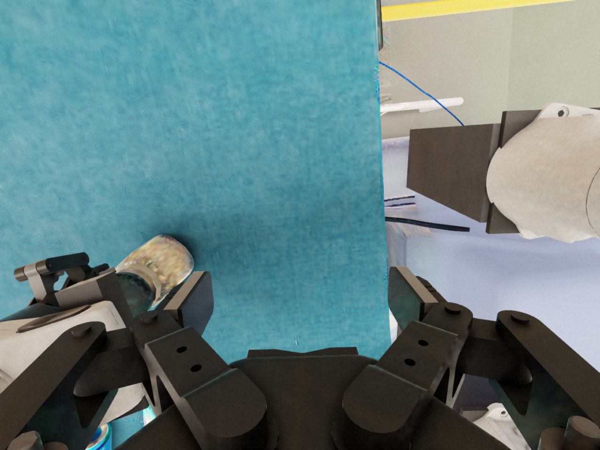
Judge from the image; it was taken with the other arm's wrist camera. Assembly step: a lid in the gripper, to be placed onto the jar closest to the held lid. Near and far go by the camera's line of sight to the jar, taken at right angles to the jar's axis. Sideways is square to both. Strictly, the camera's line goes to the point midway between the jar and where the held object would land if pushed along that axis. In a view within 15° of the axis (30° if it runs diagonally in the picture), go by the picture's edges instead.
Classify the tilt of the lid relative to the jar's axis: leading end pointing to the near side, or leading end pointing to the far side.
Far side
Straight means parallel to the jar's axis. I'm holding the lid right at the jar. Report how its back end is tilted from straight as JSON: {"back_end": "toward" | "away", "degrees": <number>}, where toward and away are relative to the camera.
{"back_end": "toward", "degrees": 14}
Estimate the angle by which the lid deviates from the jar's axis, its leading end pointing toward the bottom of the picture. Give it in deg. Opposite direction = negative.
3
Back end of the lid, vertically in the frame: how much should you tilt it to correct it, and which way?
3°, down
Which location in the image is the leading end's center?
(123, 299)
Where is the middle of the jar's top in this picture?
(132, 289)
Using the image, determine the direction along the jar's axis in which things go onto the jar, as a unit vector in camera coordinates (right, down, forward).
[0.00, -0.28, 0.96]
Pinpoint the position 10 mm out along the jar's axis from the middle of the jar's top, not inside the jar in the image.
(128, 293)
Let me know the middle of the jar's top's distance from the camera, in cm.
43.9 cm
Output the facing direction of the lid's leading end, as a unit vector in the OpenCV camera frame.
[-0.14, -0.08, 0.99]
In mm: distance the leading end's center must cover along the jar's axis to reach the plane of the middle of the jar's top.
24.0 mm
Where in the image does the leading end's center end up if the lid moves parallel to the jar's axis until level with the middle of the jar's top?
(133, 290)
